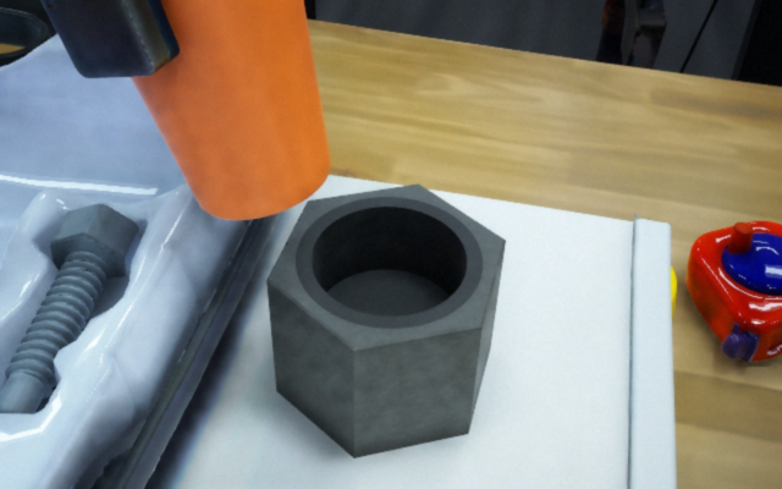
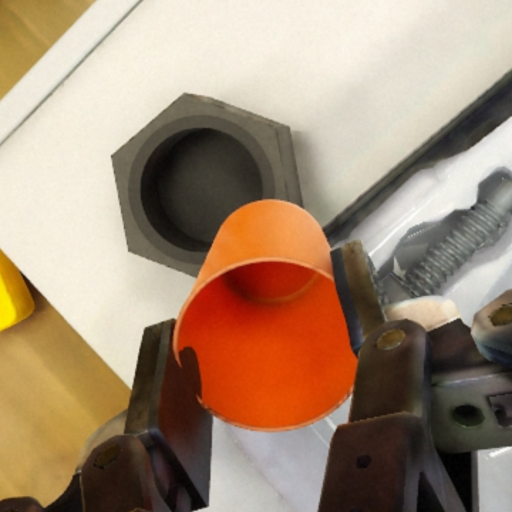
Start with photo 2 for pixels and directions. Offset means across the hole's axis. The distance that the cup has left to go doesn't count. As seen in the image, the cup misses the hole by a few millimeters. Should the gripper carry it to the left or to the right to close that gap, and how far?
To the left, 23 mm

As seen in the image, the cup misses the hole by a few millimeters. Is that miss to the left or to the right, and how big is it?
To the right, 23 mm

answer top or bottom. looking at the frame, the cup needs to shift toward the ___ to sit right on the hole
top

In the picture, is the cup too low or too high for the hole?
It's too low in the picture.

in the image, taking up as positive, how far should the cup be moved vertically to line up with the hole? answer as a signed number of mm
+14 mm

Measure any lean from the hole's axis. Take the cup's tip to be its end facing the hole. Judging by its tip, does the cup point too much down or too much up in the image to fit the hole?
up

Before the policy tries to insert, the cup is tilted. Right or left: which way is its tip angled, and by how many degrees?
Left, 6 degrees

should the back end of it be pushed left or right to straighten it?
left
